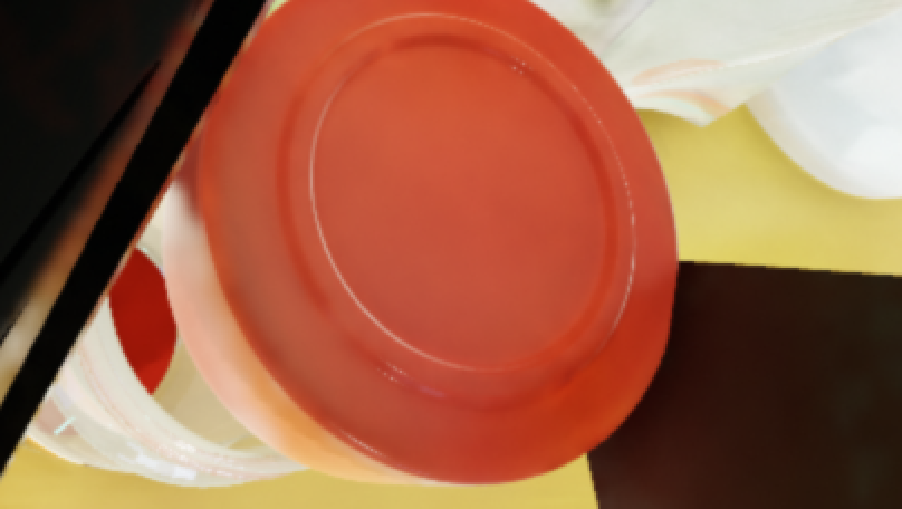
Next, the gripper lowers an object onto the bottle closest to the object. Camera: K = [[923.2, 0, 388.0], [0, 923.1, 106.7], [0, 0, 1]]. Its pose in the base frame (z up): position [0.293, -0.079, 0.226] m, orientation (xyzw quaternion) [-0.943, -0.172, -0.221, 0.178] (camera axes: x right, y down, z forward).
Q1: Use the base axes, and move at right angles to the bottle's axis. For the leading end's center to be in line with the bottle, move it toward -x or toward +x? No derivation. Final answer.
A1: -x
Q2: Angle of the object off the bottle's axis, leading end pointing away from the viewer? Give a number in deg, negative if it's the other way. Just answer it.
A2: 1
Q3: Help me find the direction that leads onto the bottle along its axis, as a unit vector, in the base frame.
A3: [0.00, 0.00, -1.00]
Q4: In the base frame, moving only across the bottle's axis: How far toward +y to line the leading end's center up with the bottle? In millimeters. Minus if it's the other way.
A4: -5.1
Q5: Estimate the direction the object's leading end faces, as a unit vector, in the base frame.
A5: [0.09, -0.09, -0.99]
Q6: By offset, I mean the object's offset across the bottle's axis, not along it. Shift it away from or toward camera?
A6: Toward
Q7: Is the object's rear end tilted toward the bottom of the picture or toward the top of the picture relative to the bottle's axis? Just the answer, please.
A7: Up
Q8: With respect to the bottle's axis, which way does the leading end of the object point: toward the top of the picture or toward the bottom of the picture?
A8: Down
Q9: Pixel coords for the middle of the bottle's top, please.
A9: [287, 268]
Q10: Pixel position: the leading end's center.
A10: [381, 247]
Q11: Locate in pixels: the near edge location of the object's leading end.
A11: [169, 309]
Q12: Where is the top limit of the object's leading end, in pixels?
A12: [314, 49]
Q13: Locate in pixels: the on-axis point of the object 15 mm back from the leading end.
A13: [442, 211]
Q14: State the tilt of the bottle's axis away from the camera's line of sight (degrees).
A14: 23°
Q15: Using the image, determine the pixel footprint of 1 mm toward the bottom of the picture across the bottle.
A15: 8.7
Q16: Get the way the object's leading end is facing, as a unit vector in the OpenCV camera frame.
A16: [-0.42, 0.37, 0.83]
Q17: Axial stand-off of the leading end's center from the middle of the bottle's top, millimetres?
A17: 5.1 mm
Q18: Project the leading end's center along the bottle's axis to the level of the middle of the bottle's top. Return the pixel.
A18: [361, 252]
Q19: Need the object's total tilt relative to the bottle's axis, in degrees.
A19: 7°
